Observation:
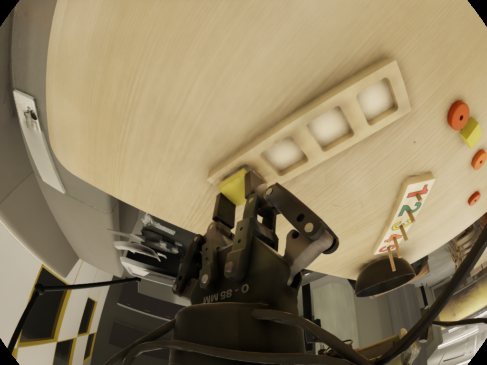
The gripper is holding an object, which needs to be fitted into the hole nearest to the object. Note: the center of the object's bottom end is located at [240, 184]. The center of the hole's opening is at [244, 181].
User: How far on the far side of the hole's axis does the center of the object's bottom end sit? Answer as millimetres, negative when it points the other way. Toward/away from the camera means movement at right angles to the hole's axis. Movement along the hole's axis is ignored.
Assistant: -1
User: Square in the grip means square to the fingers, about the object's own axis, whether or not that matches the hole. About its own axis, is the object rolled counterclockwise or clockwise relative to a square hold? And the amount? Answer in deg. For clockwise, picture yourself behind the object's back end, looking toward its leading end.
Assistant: clockwise, 5.6°
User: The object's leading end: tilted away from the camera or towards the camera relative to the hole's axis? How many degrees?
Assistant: away, 7.6°
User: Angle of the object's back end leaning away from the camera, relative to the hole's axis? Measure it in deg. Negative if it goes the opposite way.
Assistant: -7.6
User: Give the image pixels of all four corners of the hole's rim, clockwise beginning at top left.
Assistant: [220, 179], [245, 163], [268, 184], [242, 197]
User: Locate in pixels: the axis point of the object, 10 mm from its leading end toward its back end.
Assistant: [239, 191]
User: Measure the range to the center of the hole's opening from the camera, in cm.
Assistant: 20.8 cm
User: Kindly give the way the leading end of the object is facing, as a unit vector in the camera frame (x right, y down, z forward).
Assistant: [0.02, -0.60, 0.80]
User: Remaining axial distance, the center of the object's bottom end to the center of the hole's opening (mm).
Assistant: 6 mm
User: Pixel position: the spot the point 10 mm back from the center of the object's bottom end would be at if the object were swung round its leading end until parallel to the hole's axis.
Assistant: [239, 192]
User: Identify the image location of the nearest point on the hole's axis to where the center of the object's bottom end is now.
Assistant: [243, 185]
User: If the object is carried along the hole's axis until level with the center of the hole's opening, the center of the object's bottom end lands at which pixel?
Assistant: [240, 180]
